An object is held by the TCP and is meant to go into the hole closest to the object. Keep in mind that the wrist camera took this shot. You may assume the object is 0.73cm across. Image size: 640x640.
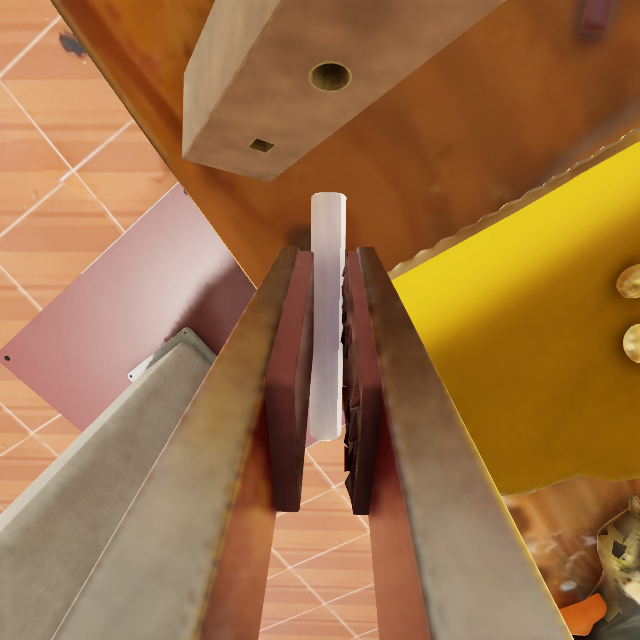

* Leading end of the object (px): (328, 195)
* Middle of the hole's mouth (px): (330, 77)
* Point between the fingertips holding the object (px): (327, 297)
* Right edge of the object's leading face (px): (346, 195)
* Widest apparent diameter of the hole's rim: 39 px
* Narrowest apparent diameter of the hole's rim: 27 px
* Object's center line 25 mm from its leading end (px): (327, 313)
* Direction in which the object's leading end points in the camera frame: [0.01, -0.99, -0.16]
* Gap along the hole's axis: 26.4 mm
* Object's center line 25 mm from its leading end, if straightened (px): (328, 314)
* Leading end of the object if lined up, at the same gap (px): (329, 197)
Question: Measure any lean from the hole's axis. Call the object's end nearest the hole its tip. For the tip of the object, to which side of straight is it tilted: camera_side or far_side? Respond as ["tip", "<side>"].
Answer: ["tip", "camera_side"]
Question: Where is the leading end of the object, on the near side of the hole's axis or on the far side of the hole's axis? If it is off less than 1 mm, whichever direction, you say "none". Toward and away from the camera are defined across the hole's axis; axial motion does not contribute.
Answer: Near side
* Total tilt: 12°
